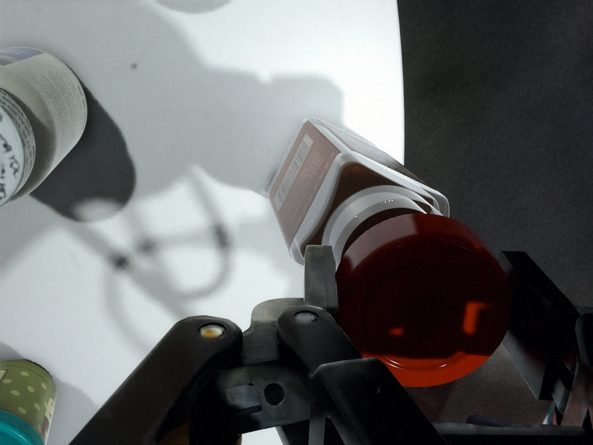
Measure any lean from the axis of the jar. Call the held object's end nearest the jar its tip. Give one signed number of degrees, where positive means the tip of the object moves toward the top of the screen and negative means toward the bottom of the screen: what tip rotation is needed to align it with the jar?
-4
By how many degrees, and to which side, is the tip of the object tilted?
8° to the right
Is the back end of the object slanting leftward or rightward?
It slants leftward.
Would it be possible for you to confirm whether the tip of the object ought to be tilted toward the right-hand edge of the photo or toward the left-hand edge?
It ought to be tilted toward the left-hand edge.
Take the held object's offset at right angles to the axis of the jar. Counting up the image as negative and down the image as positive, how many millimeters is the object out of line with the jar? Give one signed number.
+1.7 mm
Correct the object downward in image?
No
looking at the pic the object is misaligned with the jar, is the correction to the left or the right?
to the left
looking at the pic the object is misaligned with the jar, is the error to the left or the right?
to the right
